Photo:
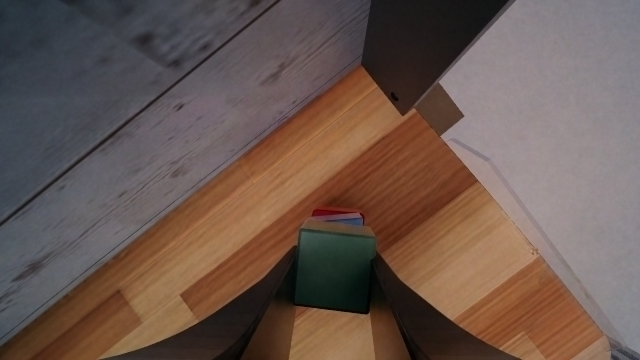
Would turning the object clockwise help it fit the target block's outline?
No.
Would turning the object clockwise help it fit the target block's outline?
No.
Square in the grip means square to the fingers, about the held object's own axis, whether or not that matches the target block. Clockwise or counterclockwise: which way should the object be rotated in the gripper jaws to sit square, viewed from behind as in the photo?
Counterclockwise
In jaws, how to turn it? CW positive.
-6°
